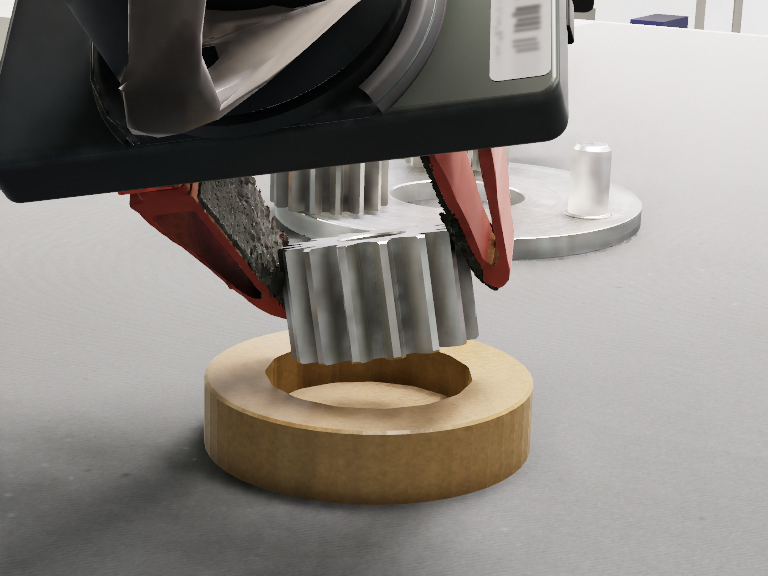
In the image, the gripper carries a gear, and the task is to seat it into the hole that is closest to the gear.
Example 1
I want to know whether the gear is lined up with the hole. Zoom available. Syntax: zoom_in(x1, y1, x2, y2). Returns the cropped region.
zoom_in(210, 150, 590, 530)
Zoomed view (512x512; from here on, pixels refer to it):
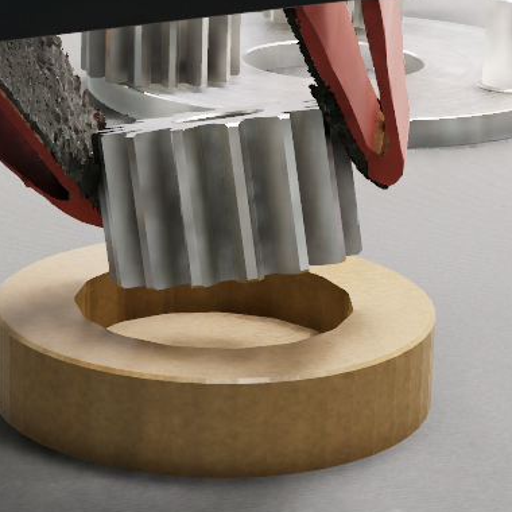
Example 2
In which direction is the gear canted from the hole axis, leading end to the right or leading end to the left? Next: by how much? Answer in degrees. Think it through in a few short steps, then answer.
Leading end at (237, 265)
20 mm back along its center line: (221, 147)
If it were straight, that would be at (240, 150)
The difference has a component of 18.9 px to the left
At about 6.05 px/mm, that's 18.9 / 6.05 = 3.1 mm
Its top leans asin(3.1 / 20) = 9° that way, so its leading end points to the right
Answer: right, 9 degrees
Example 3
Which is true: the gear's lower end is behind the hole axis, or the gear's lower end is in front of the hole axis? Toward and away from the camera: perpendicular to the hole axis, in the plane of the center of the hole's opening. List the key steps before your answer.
Leading end at (237, 265), hole at (214, 300)
Gap along the axis ≈ 8.9 mm
Pushed straight in, it lands at (235, 316)
Its miss has a component of 15.6 px toward the viewer
Scale that way ≈ 1.94 px/mm
Offset = 15.6 / 1.94 = 8.0 mm
Answer: in front
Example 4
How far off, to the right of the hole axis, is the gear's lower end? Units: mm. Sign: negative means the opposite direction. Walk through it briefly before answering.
Leading end at (237, 265), hole at (214, 300)
Gap along the axis ≈ 8.9 mm
Pushed straight in, it lands at (235, 316)
Its miss has a component of 21.9 px to the right
Scale that way ≈ 5.88 px/mm
Offset = 21.9 / 5.88 = 3.7 mm
Answer: 3.7
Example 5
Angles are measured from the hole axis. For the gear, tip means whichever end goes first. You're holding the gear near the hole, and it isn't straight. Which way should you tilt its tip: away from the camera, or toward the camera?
away
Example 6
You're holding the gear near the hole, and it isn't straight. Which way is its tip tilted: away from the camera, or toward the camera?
toward
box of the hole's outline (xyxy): [74, 257, 353, 348]
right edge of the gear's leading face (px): (363, 249)
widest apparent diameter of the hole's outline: 278 px
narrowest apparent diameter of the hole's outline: 90 px
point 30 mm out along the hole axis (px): (218, 130)
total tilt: 13 degrees
